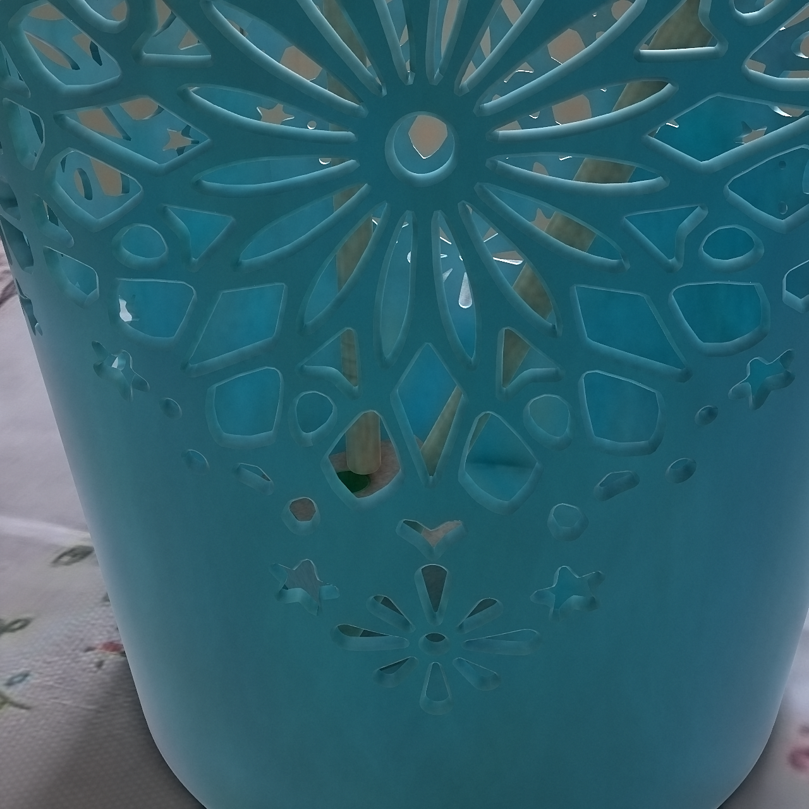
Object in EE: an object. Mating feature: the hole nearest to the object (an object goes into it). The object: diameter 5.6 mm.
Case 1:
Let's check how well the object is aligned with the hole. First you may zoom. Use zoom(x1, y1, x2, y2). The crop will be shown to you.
zoom(320, 400, 460, 540)
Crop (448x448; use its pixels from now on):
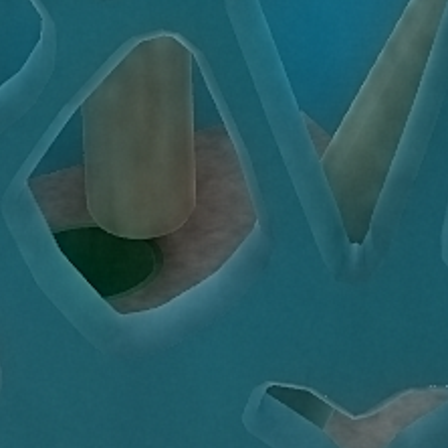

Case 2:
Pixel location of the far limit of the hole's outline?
(86, 227)

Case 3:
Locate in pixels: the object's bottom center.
(142, 218)

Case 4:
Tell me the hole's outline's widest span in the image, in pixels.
136

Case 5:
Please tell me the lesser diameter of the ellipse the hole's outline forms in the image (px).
72

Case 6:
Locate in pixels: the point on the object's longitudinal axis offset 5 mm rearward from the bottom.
(138, 134)

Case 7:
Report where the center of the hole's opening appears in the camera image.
(87, 262)

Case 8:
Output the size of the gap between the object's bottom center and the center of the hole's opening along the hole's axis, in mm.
1.3

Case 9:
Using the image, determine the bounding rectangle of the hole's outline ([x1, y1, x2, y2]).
[20, 227, 155, 299]

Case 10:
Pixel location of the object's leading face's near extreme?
(144, 247)

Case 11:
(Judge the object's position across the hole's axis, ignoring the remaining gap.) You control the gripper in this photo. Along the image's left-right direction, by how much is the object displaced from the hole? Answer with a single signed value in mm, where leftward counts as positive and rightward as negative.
-2.9 mm

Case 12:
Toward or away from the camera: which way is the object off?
Away from the camera

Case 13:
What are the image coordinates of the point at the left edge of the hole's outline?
(19, 266)

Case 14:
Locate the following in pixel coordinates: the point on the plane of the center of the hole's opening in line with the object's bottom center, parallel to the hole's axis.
(143, 240)

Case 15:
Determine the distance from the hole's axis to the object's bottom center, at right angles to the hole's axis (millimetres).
3.5
